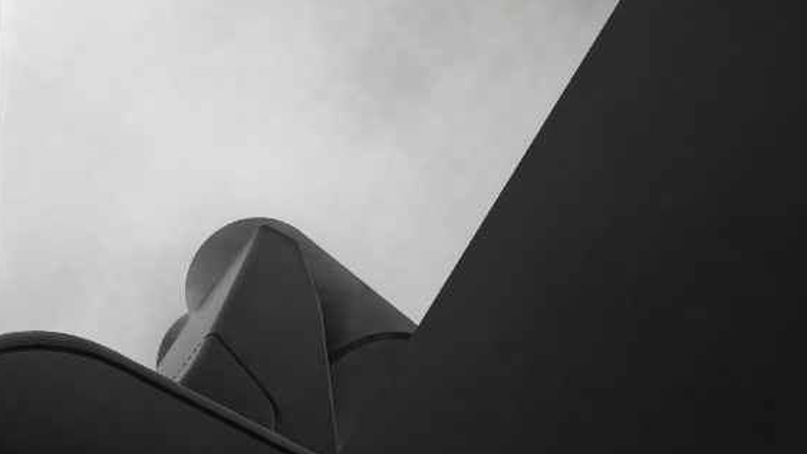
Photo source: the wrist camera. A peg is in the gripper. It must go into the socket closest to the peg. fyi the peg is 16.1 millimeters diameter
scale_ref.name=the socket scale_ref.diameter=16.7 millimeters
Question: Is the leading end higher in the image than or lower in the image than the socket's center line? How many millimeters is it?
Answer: higher, 18.0 mm
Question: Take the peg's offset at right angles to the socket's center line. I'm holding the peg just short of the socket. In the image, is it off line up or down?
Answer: up
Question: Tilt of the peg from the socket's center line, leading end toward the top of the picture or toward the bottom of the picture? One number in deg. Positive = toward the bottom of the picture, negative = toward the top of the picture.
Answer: -1
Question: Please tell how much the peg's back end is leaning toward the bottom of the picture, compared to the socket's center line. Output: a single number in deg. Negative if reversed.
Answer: 1
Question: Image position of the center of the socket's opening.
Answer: (219, 363)
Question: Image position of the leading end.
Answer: (254, 286)
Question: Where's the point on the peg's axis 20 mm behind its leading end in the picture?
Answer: (299, 334)
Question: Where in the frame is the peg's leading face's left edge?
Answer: (184, 290)
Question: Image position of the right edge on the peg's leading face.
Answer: (324, 283)
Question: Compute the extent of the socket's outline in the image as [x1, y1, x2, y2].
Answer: [157, 303, 280, 424]
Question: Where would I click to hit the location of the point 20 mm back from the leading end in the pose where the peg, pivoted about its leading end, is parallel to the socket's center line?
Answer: (300, 330)
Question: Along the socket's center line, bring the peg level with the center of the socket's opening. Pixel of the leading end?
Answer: (198, 232)
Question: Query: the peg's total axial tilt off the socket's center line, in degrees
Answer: 1 degree
